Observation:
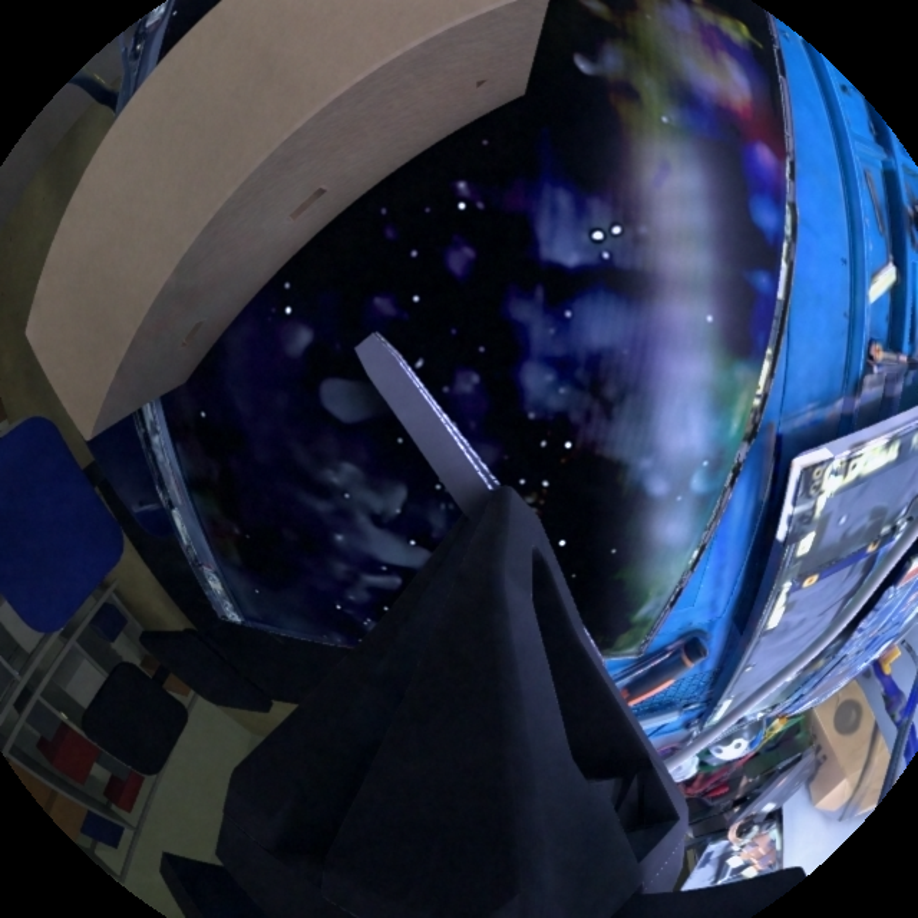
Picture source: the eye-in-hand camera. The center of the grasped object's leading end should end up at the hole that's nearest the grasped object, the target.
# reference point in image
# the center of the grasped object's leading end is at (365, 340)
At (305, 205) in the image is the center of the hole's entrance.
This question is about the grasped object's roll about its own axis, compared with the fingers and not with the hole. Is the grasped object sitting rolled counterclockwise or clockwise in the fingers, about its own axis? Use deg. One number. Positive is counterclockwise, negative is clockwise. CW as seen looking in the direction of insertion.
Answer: +1

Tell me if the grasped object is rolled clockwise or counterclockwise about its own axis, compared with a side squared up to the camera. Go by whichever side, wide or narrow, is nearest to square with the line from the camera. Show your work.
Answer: Across its leading end, its midline runs from (355, 348) to (376, 331)
Square to the camera, that would run from (353, 349) to (378, 331)
So it's rolled about 30° counterclockwise
So: counterclockwise

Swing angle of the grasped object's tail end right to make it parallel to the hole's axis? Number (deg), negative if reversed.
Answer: +1

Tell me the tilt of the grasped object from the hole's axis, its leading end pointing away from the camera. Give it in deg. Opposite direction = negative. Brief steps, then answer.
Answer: Leading end at (365, 340)
50 mm back along its center line: (499, 521)
If it were straight, that would be at (498, 511)
The difference has a component of 9.1 px toward the camera
At about 2.23 px/mm, that's 9.1 / 2.23 = 4.1 mm
Its tail end leans asin(4.1 / 50) = 5° that way, so its leading end points away from the camera
So: +5

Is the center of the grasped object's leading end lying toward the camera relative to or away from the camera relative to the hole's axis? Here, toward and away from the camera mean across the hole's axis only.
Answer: away

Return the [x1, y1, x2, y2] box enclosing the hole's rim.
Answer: [284, 187, 327, 221]

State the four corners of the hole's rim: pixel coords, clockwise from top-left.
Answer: (284, 220), (319, 187), (327, 190), (293, 221)

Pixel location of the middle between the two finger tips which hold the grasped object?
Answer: (500, 513)

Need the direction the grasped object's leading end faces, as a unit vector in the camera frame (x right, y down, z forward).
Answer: [-0.56, -0.77, -0.29]

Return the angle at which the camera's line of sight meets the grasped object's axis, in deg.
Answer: 84 deg

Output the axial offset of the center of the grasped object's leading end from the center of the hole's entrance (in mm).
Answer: 30.0 mm

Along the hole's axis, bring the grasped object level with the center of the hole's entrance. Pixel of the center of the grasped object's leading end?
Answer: (282, 232)
